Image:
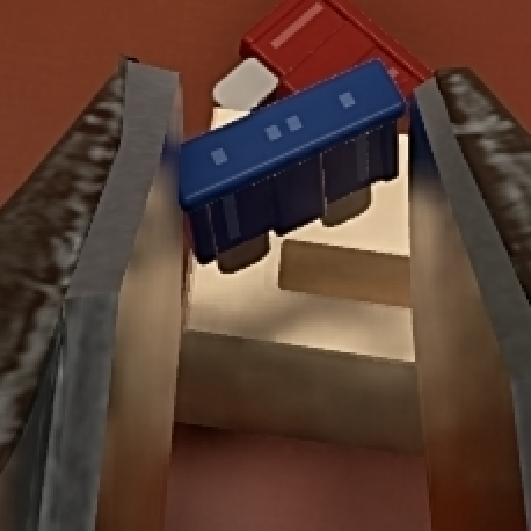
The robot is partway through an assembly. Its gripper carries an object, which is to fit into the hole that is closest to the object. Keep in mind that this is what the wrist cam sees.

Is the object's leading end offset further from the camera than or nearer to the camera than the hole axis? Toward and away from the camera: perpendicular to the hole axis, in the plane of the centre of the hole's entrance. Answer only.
nearer

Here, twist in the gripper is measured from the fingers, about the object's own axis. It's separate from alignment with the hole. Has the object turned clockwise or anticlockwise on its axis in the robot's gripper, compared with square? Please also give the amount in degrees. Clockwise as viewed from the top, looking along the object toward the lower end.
25 degrees anticlockwise

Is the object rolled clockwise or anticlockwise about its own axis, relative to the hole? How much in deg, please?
31 degrees anticlockwise

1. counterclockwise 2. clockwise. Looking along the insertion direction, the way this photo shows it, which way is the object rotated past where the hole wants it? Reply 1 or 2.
1

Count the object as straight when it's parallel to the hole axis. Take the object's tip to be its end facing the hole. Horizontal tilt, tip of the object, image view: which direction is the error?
Right
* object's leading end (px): (296, 241)
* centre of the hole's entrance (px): (380, 278)
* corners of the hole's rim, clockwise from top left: (281, 237), (483, 267), (481, 318), (276, 289)
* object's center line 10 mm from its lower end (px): (290, 186)
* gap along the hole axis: 15.8 mm
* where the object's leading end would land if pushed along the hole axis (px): (274, 317)
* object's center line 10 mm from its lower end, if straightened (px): (311, 186)
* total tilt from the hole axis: 10 degrees
